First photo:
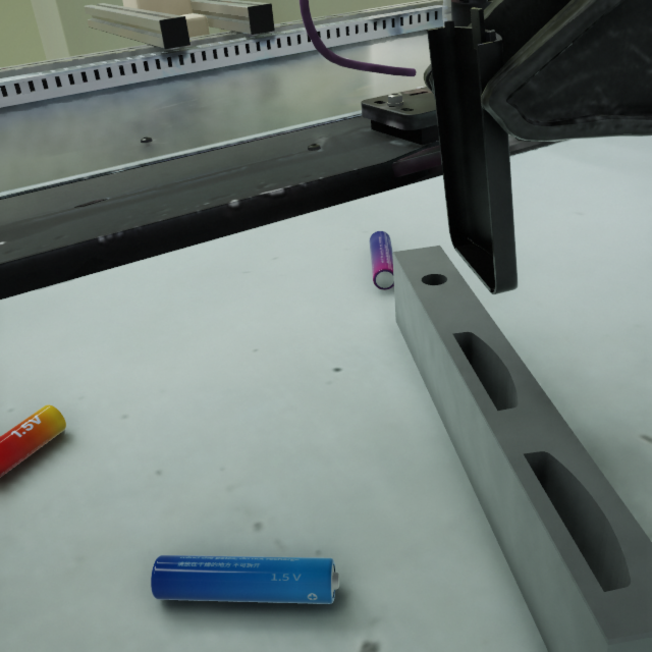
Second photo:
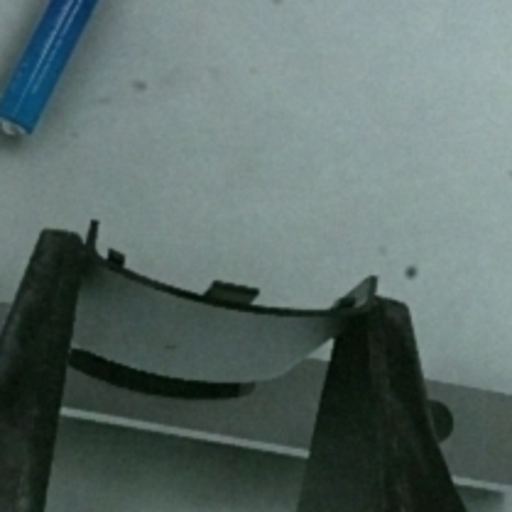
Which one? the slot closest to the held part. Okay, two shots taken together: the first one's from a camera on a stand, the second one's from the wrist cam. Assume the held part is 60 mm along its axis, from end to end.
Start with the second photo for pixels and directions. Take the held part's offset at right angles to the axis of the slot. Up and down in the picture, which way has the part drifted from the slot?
Up
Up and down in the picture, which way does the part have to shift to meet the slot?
Down
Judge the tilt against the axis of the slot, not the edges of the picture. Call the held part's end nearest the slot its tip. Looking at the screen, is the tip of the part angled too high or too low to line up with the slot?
Too low
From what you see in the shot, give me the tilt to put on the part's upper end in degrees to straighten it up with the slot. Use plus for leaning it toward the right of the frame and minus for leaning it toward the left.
-3°
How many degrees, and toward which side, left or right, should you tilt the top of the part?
3 degrees, left
